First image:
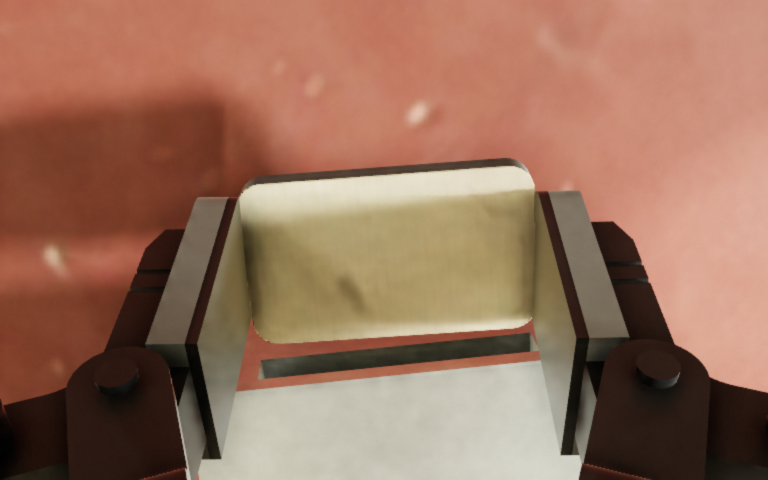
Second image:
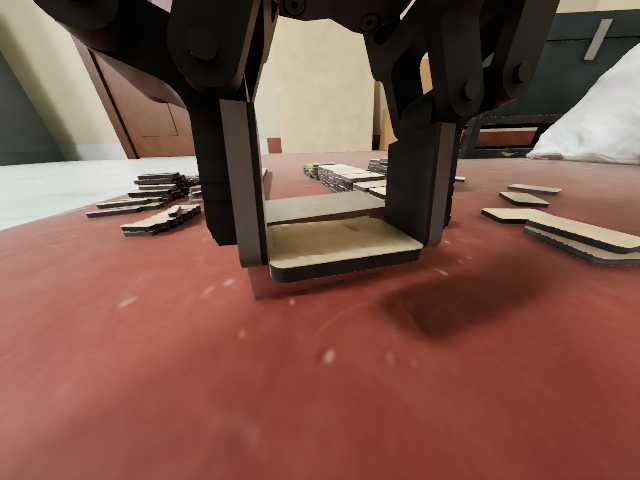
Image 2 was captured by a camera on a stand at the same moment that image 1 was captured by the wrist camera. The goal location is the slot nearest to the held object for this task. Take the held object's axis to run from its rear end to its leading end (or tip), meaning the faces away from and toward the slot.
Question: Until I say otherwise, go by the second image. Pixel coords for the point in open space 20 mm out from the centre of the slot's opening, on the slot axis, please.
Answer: (337, 251)
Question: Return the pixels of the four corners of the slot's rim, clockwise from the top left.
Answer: (261, 231), (369, 215), (367, 228), (264, 246)
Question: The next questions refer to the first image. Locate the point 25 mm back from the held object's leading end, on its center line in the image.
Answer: (384, 192)
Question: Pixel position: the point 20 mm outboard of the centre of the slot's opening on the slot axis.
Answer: (388, 252)
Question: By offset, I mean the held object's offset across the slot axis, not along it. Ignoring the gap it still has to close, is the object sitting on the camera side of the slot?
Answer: Yes
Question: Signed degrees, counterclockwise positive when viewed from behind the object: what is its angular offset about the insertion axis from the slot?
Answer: -4
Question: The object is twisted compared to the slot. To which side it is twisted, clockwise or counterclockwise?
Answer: Clockwise
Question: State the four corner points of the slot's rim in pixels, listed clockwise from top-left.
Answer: (260, 360), (530, 332), (539, 350), (257, 379)
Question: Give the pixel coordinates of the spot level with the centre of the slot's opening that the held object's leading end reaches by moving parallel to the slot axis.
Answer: (399, 368)
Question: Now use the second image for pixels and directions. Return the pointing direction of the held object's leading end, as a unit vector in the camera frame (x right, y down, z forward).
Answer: [-0.31, -0.43, 0.85]
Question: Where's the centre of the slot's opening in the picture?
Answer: (320, 230)
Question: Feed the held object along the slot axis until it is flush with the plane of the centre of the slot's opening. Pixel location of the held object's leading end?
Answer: (319, 220)
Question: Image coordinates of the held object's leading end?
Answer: (325, 226)
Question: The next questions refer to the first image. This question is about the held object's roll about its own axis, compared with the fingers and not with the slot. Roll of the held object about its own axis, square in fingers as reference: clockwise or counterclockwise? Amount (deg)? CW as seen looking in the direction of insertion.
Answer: 0 deg
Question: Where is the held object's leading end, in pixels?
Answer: (395, 330)
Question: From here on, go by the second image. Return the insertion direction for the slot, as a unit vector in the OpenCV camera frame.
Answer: [-0.31, -0.43, 0.85]
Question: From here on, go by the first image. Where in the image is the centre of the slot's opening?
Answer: (397, 355)
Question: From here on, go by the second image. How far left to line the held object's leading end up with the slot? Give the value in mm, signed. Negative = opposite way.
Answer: 0
